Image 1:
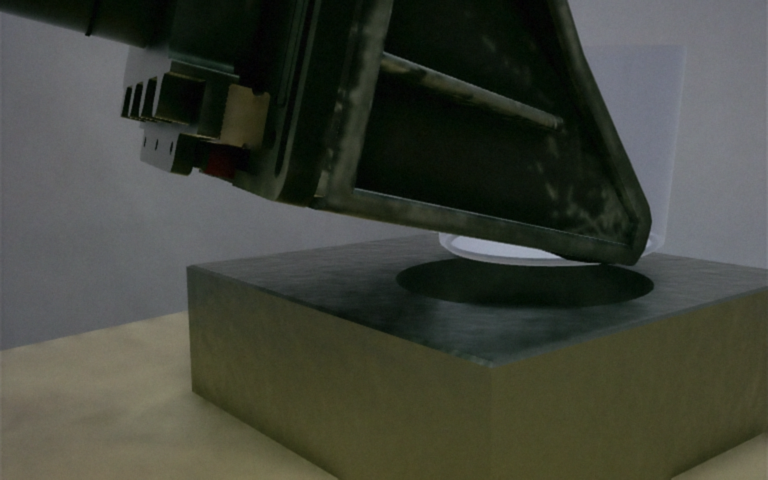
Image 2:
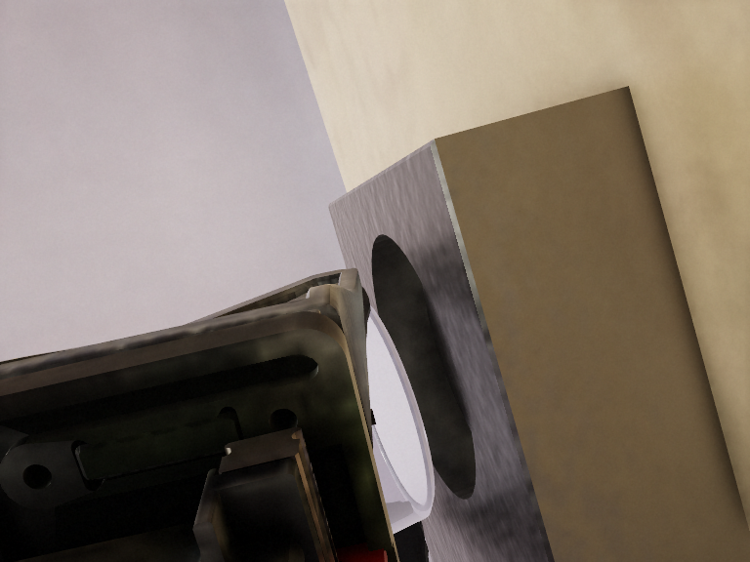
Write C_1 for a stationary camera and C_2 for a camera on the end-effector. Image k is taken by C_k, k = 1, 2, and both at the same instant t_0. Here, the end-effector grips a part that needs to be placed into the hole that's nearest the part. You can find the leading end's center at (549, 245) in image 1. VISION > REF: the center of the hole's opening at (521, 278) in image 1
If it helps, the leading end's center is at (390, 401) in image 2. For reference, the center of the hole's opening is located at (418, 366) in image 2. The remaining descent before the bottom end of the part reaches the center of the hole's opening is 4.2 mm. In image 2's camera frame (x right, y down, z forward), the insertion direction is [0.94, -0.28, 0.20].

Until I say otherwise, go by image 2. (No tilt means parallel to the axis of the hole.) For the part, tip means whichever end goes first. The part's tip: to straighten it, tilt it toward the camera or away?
Toward, by 1.8°.

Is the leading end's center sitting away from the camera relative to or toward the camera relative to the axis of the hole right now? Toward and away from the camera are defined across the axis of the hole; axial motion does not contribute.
away

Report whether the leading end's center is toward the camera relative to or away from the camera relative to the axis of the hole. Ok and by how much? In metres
0.021 m away

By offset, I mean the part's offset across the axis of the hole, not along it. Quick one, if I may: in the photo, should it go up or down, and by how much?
Up, 5 mm

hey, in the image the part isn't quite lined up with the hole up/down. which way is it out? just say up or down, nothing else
down

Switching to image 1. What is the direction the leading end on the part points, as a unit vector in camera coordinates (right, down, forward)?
[0.04, 0.98, 0.17]

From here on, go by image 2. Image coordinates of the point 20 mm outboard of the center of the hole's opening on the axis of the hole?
(325, 396)

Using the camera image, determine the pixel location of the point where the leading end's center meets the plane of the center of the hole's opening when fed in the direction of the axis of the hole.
(407, 395)

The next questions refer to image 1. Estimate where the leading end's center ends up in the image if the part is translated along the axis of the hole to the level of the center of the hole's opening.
(548, 262)

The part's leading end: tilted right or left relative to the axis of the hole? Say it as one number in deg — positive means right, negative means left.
1.4
